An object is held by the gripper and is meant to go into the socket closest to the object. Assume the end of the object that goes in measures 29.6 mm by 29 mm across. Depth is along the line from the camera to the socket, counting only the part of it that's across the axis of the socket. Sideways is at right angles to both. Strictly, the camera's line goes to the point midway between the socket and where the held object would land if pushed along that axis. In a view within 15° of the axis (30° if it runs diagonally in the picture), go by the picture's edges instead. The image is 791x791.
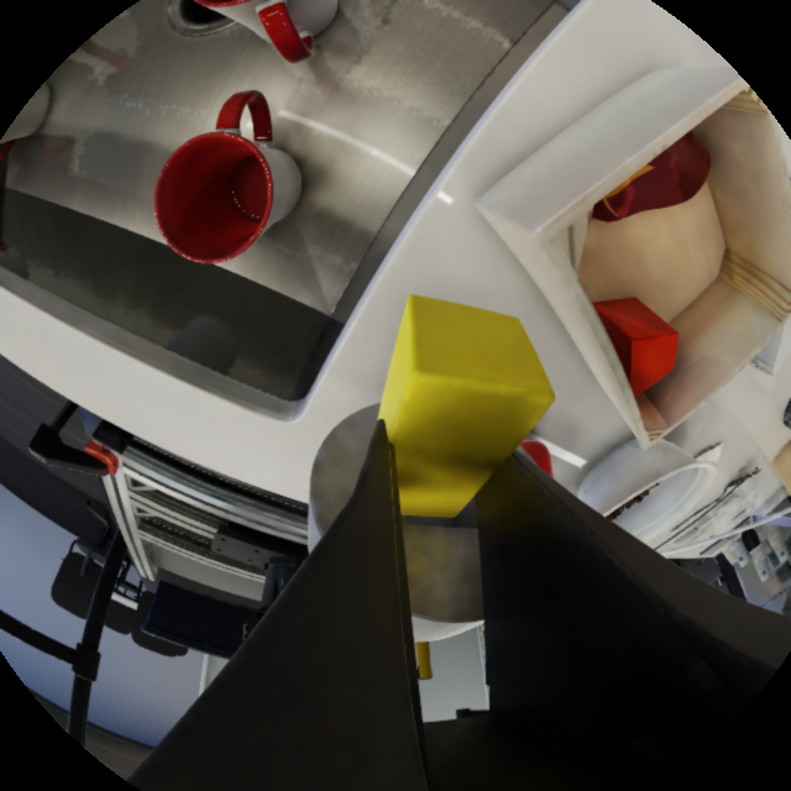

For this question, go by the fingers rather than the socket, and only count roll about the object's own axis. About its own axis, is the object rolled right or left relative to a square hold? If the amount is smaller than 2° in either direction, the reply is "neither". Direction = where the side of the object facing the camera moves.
neither
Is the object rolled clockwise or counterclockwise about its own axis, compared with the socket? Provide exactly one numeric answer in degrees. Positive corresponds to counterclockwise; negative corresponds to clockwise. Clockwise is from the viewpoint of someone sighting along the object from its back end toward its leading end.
0
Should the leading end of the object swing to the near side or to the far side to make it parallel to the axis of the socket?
Near side
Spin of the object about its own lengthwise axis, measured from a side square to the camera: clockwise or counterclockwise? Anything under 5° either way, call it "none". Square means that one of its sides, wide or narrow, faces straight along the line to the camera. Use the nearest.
Counterclockwise
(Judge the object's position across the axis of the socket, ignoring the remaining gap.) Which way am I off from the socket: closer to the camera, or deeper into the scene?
Closer to the camera.
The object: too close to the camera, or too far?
Too close
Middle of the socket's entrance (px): x=448, y=488
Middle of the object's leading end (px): x=412, y=477
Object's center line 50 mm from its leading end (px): x=462, y=372
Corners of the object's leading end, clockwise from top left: x=372, y=438, x=448, y=446, x=455, y=518, x=368, y=513
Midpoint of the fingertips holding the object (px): x=430, y=434
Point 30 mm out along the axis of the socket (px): x=482, y=432
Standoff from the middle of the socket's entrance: 4.6 mm
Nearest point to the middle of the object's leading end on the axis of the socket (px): x=453, y=481
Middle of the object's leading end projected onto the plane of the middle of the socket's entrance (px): x=408, y=484
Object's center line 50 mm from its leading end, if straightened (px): x=466, y=356
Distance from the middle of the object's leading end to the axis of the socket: 15.0 mm
